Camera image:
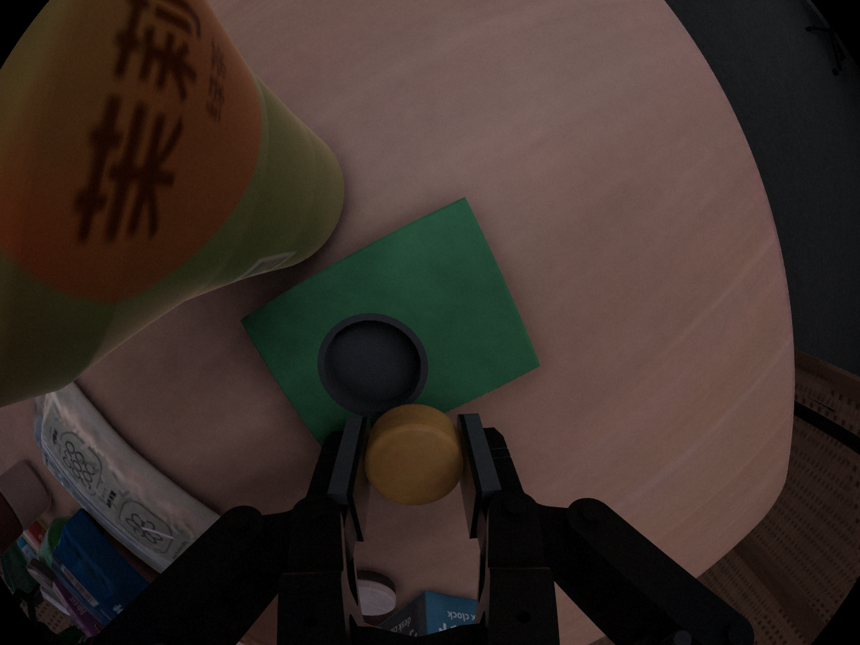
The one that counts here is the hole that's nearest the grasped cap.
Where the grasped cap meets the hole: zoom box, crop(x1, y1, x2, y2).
crop(240, 270, 550, 580)
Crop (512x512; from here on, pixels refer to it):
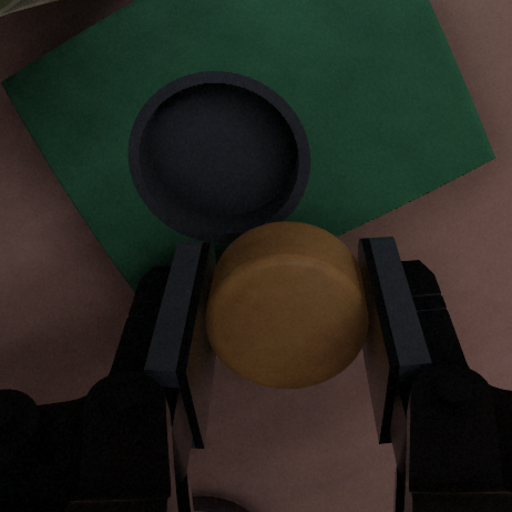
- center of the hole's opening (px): (217, 162)
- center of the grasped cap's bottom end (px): (287, 286)
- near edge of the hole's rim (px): (225, 83)
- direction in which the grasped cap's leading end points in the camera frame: [-0.04, -0.16, 0.99]
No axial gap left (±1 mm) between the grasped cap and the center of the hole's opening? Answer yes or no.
no
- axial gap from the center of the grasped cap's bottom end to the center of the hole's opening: 16.3 mm
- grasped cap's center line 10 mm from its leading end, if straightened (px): (288, 315)
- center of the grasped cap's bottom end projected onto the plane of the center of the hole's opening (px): (286, 248)
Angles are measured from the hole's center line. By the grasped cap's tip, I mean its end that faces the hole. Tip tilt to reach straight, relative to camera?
5° toward the camera.
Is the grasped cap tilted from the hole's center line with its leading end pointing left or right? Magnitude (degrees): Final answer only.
1° right
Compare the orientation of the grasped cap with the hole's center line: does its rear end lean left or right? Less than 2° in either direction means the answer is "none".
none
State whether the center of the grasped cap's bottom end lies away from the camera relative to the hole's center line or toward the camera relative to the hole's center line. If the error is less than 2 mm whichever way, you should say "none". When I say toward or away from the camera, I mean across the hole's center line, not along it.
away
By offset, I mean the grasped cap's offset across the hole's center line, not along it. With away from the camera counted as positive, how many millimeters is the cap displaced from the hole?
19.6 mm
